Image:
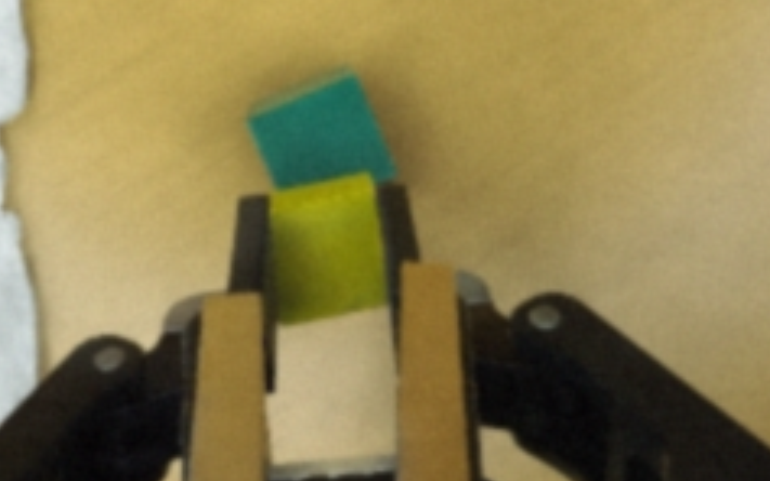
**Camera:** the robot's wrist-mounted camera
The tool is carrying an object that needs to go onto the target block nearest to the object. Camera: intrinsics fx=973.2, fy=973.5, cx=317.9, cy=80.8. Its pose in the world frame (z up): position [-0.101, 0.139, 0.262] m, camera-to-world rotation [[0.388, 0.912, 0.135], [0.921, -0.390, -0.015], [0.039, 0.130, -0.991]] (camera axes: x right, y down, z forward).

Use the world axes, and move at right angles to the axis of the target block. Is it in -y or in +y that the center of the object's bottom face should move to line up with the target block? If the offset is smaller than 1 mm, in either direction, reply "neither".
+y

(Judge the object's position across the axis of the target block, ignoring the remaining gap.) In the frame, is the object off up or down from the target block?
down

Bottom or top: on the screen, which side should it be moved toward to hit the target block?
top

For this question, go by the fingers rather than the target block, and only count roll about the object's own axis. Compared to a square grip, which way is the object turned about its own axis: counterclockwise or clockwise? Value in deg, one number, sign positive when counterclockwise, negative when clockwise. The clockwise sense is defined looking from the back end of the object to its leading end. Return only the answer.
6

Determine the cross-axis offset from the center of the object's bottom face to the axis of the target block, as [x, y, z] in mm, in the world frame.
[-15.3, 6.5, 0.0]

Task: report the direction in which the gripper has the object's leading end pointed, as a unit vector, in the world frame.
[-0.01, 0.04, -1.00]

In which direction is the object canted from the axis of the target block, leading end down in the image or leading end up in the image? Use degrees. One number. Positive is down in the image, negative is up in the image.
-1

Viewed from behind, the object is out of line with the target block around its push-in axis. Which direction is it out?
Clockwise

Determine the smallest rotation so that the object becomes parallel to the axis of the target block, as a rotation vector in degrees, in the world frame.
[-2, -1, 0]

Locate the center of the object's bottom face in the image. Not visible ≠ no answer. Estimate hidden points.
(325, 237)

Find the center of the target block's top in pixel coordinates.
(322, 148)

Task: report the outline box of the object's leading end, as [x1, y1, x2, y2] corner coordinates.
[258, 171, 392, 302]

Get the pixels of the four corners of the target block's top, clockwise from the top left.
(244, 120), (356, 73), (399, 176), (289, 222)

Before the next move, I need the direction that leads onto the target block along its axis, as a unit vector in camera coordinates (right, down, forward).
[-0.04, -0.13, 0.99]

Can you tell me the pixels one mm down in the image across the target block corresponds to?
4.0

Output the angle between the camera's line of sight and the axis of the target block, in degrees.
12 degrees

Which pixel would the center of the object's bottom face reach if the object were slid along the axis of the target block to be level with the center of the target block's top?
(322, 214)

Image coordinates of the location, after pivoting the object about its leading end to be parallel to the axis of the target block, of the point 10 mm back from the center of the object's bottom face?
(327, 250)
